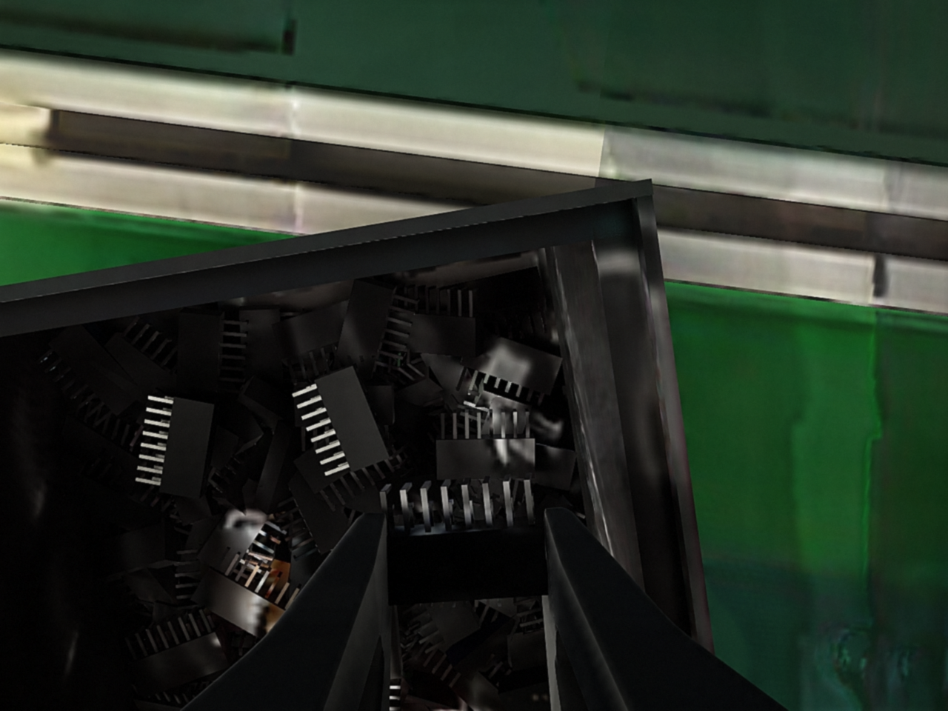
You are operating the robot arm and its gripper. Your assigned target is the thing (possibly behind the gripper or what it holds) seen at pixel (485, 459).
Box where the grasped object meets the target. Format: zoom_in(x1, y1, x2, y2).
zoom_in(280, 240, 630, 590)
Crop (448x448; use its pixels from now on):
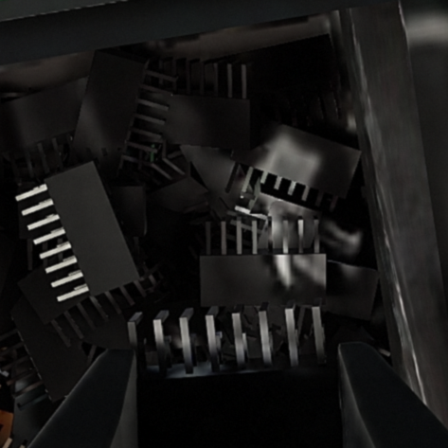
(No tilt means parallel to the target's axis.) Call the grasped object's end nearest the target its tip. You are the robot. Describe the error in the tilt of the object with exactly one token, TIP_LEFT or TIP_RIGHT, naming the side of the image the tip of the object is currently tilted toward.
TIP_RIGHT
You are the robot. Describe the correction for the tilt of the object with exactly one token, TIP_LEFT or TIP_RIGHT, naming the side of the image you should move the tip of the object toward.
TIP_LEFT
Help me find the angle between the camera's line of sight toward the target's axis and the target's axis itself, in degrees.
14°
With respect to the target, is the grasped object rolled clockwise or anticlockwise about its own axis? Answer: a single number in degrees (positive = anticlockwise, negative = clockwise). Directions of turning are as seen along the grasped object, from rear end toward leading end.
5
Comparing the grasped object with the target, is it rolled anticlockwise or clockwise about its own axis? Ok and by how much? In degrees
Anticlockwise, 5°
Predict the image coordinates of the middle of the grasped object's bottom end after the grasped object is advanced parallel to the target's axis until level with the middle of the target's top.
(241, 227)
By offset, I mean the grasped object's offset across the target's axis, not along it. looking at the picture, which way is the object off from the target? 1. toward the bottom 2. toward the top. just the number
2
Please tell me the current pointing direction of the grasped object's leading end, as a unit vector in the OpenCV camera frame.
[0.11, -0.09, 0.99]
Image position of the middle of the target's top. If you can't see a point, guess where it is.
(263, 280)
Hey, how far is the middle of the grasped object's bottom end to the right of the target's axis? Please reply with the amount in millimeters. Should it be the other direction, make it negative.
-3.6
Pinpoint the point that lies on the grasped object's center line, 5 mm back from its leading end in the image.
(229, 389)
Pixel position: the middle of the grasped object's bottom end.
(235, 374)
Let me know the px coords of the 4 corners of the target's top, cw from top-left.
(199, 255), (326, 253), (326, 305), (200, 307)
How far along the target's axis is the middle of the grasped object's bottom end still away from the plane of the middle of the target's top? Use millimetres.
Hard to tell from nearly end-on: roughly 63 to 84 mm. A look from the side would settle it.
